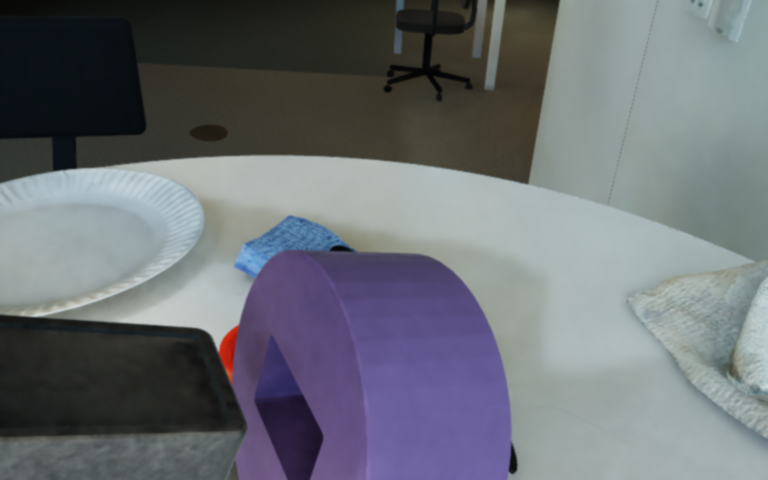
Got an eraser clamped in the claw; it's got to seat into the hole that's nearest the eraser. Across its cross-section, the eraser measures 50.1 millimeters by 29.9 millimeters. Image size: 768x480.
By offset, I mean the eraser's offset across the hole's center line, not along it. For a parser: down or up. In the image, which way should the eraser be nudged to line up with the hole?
down
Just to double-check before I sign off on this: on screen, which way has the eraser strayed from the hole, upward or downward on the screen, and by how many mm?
Upward, 3.5 mm
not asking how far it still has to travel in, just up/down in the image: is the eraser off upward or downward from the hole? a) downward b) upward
b
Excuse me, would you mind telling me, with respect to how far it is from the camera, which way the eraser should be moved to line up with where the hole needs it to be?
Farther from the camera
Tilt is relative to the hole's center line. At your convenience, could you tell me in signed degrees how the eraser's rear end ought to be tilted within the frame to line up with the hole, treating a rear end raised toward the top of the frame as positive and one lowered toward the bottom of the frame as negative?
-5°
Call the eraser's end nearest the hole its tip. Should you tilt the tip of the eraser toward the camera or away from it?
toward
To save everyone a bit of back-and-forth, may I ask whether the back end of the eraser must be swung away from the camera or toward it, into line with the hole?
Away
